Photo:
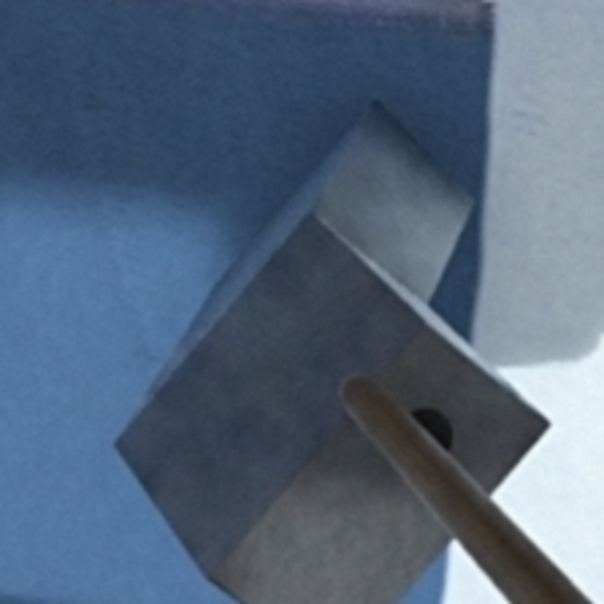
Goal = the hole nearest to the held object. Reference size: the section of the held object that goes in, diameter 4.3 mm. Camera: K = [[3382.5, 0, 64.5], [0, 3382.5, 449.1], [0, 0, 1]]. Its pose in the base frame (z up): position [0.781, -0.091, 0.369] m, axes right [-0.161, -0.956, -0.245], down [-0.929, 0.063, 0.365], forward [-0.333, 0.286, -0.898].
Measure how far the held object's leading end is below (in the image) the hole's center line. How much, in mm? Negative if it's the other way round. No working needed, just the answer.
-6.2

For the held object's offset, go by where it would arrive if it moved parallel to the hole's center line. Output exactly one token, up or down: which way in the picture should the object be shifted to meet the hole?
down

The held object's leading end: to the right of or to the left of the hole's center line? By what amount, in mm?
Left, 7.4 mm

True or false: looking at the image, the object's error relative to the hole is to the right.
False

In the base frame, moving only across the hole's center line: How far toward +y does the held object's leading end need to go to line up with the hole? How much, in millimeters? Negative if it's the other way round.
-5.5

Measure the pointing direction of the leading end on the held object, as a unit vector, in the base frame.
[0.05, 0.45, -0.89]

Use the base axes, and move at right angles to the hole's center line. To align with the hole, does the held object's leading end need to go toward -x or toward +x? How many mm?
-x, 7.2 mm

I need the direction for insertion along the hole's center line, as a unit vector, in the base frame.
[0.04, 0.45, -0.89]

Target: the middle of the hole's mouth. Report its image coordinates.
[422, 438]

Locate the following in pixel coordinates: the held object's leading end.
[353, 386]

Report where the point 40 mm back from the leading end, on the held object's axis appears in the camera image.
[500, 548]

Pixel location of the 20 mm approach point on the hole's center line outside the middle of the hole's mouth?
[495, 514]

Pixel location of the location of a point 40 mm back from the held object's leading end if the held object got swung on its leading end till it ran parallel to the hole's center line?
[501, 545]

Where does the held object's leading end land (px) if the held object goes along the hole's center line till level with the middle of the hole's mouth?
[349, 381]
